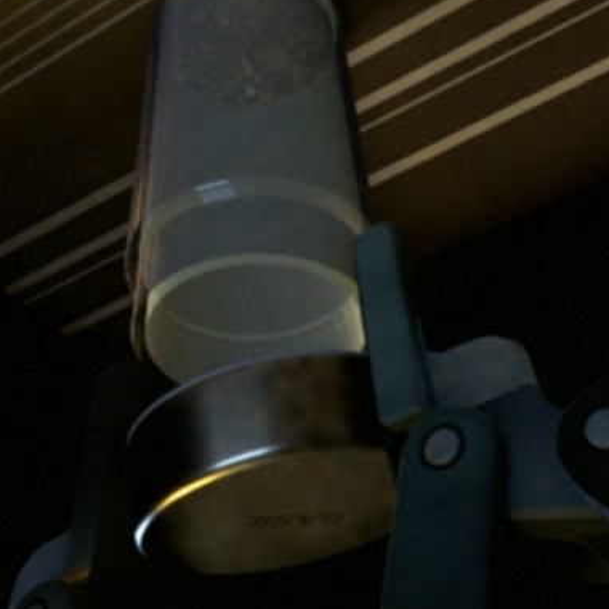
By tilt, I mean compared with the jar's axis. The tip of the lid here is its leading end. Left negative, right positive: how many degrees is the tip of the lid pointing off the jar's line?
-9°

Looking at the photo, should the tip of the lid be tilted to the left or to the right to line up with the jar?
To the right.

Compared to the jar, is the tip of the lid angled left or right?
Left.

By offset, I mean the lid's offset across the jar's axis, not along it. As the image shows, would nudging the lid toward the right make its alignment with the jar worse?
Yes

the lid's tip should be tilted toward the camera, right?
no

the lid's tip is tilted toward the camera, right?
yes

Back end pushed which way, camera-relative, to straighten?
Toward the camera.

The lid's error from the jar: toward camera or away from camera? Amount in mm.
Away from camera, 5 mm.

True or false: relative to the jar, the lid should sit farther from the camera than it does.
False

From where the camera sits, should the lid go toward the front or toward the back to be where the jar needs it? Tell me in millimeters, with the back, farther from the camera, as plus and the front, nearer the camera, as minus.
-5 mm
